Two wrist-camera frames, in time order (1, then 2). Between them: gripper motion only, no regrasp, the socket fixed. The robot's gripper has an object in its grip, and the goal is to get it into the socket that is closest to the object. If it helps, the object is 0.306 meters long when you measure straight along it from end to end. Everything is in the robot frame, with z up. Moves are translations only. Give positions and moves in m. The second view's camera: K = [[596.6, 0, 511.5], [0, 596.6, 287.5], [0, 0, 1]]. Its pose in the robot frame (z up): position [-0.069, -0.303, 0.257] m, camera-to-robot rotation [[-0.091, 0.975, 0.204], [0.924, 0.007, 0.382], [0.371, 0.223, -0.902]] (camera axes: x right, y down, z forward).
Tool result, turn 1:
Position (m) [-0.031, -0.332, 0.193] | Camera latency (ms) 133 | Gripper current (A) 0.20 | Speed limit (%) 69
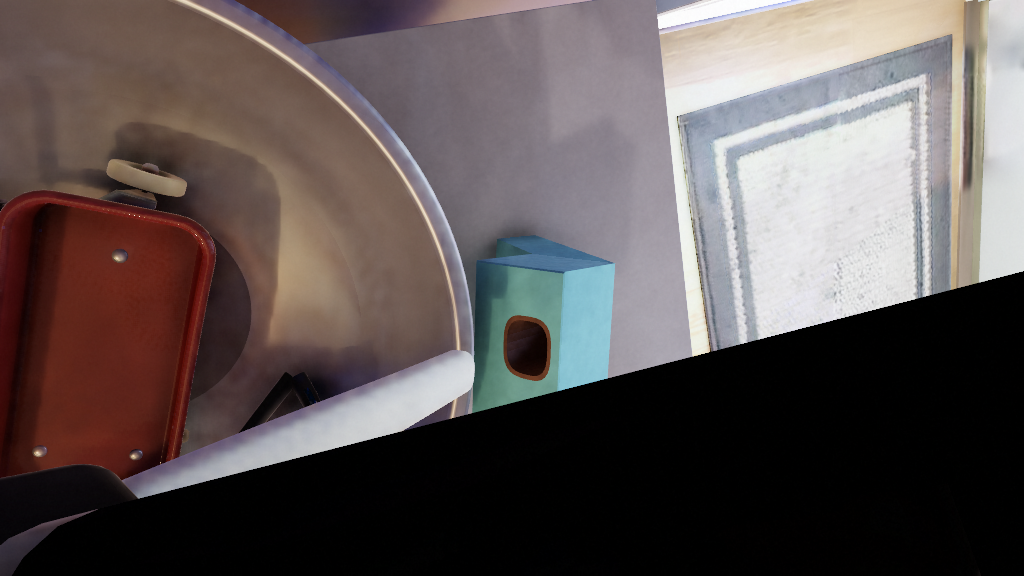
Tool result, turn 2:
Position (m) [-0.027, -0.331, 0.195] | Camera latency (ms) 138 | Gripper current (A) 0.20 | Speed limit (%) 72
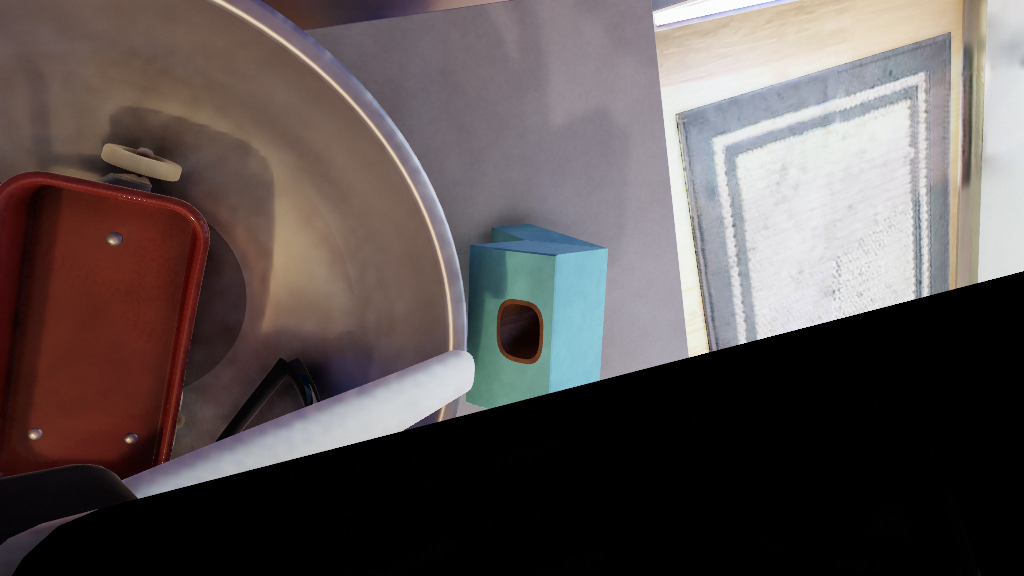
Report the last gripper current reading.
0.20 A

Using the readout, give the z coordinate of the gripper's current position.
0.195

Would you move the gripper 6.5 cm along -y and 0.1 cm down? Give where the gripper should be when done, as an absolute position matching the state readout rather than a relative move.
[-0.027, -0.396, 0.194]
